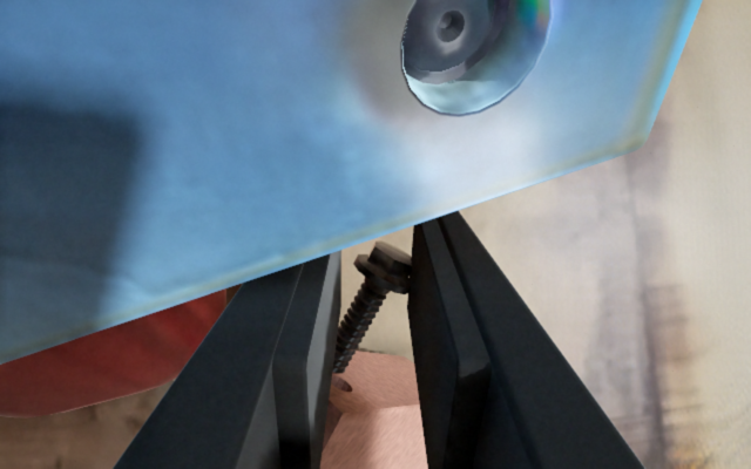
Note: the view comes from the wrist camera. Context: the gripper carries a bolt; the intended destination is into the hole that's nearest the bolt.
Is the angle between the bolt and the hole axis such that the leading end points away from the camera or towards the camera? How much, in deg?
13 deg away
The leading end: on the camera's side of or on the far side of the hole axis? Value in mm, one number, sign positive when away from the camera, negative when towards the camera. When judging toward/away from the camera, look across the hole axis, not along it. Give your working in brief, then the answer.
Leading end at [331, 366], hole at [339, 382]
Gap along the axis ≈ 2.7 mm
Pushed straight in, it lands at [325, 378]
Its miss has a component of 3.2 px towards the camera
Scale that way ≈ 1.64 px/mm
Offset = 3.2 / 1.64 = 2.0 mm
Answer: -2.0
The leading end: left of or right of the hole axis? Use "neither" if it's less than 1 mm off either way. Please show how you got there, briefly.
Leading end at [331, 366], hole at [339, 382]
Gap along the axis ≈ 2.7 mm
Pushed straight in, it lands at [325, 378]
Its miss has a component of 14.2 px left
Scale that way ≈ 4.79 px/mm
Offset = 14.2 / 4.79 = 3.0 mm
Answer: left
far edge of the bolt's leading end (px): [335, 360]
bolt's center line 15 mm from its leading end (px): [364, 307]
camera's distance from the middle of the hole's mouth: 9.0 cm
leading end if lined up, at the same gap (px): [345, 371]
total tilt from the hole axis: 13 deg
